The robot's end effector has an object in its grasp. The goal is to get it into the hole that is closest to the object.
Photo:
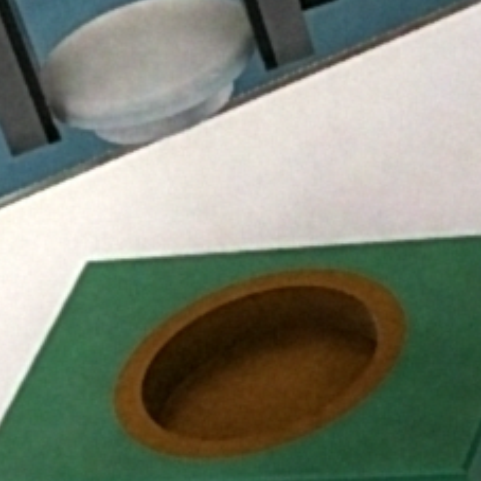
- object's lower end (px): [162, 103]
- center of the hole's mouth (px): [259, 361]
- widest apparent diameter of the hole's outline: 248 px
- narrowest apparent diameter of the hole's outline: 136 px
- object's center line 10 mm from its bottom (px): [139, 38]
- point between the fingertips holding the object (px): [140, 36]
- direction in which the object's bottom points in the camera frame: [0.29, 0.83, 0.48]
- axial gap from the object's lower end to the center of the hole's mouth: 33.4 mm
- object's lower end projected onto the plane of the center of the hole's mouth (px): [238, 306]
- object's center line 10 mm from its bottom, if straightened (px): [138, 40]
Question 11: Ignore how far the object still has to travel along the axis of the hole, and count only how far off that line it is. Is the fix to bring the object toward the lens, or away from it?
Toward the lens, 14.2 mm.
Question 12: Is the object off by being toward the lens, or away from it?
Away from the lens, 14.2 mm.
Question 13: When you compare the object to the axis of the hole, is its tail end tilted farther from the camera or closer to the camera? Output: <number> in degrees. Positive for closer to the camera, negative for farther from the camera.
-3
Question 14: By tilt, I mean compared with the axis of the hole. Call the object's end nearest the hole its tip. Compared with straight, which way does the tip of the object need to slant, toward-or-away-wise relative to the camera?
Away from the camera
